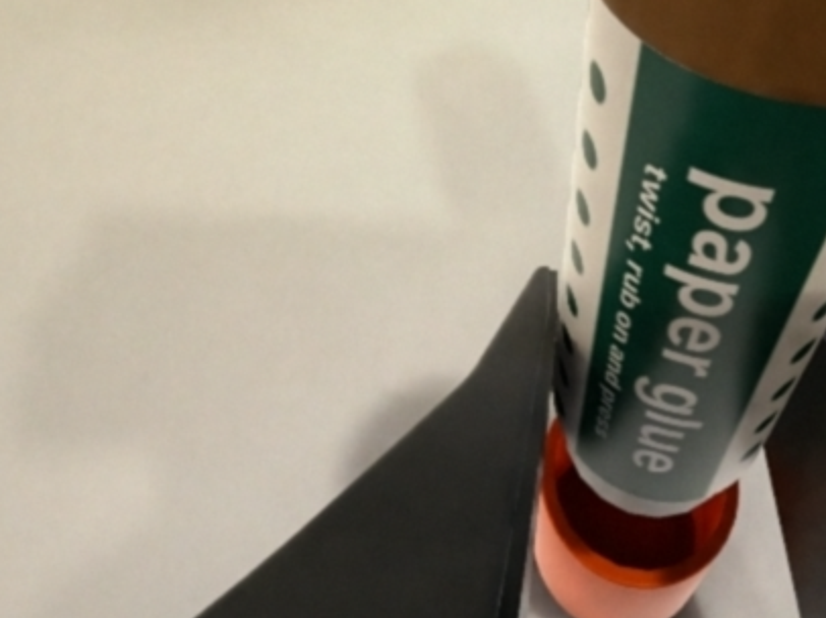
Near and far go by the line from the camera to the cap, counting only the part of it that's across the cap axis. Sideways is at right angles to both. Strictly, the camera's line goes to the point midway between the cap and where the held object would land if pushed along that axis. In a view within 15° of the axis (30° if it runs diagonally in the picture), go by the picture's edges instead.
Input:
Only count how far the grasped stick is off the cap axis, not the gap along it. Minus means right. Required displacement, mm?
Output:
-1.0 mm

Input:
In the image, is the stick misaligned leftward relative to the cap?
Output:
Yes

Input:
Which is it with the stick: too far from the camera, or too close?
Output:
Too far from the camera, 1.9 mm.

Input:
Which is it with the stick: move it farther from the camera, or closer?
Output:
Move it closer to the camera, 1.9 mm.

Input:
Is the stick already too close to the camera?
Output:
No
